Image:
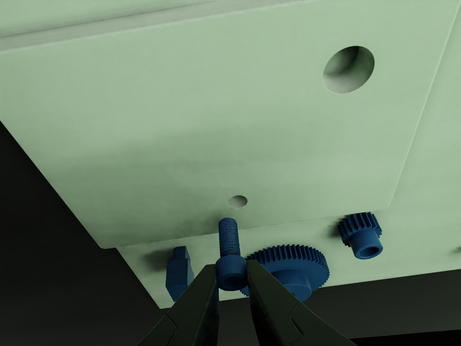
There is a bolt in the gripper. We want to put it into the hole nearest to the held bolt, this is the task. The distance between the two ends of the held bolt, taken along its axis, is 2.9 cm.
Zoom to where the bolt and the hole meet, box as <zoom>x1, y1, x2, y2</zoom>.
<zoom>140, 160, 290, 310</zoom>
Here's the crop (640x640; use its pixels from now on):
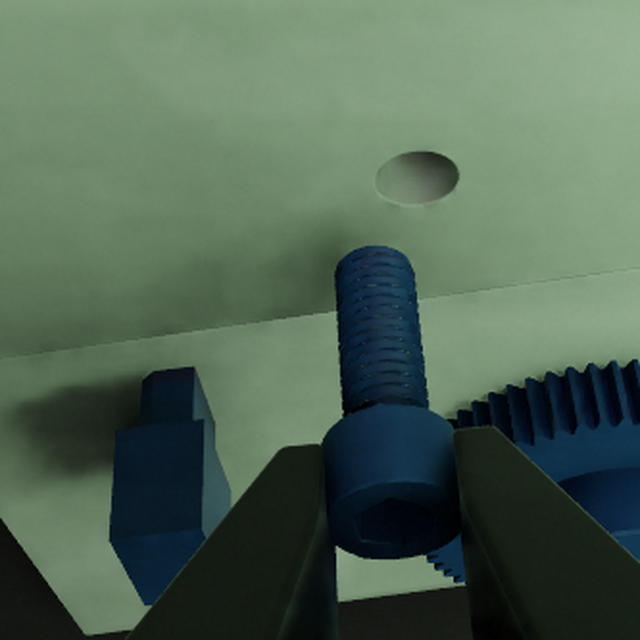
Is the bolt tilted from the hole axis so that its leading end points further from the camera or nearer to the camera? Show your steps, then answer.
If it were straight, the bolt would be seen about 54° from end-on
It's seen about 49° from end-on
Its back end leans 54 - 49 = 5° nearer to the camera, so its leading end points further from the camera
So: further
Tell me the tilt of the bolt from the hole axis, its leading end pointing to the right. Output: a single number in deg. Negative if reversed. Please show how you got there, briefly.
Leading end at [374, 272]
20 mm back along its center line: [389, 438]
If it were straight, that would be at [389, 448]
The difference has a component of 1.2 px to the right
At about 10.89 px/mm, that's 1.2 / 10.89 = 0.1 mm
Its back end leans asin(0.1 / 20) = 0° that way
So: 0
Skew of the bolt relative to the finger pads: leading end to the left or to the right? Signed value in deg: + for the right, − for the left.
-1
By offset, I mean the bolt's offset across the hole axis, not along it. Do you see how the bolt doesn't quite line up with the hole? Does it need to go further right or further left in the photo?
It needs to go further right.
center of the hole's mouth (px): [416, 180]
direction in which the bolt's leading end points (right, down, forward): [-0.08, -0.64, 0.76]
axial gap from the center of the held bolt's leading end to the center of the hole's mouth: 11.9 mm
